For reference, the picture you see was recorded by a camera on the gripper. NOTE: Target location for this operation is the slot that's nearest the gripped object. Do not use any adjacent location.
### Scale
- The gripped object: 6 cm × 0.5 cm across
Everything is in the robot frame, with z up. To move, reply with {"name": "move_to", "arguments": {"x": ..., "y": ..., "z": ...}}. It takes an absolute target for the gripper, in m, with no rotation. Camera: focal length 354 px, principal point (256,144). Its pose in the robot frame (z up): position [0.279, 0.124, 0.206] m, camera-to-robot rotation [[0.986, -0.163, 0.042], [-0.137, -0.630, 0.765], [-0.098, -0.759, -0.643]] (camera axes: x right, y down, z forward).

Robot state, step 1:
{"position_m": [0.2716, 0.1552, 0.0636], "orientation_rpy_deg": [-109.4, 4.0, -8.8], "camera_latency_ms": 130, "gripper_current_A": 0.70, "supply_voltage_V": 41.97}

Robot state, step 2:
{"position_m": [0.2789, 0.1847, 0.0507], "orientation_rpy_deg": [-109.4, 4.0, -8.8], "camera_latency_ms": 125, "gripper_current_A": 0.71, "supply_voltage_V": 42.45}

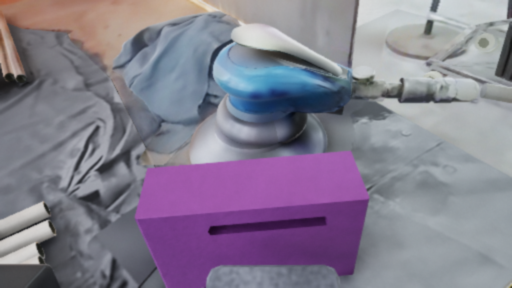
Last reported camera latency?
125 ms
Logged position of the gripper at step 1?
[0.2716, 0.1552, 0.0636]
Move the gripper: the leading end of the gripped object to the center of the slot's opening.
{"name": "move_to", "arguments": {"x": 0.2807, "y": 0.2068, "z": 0.0506}}
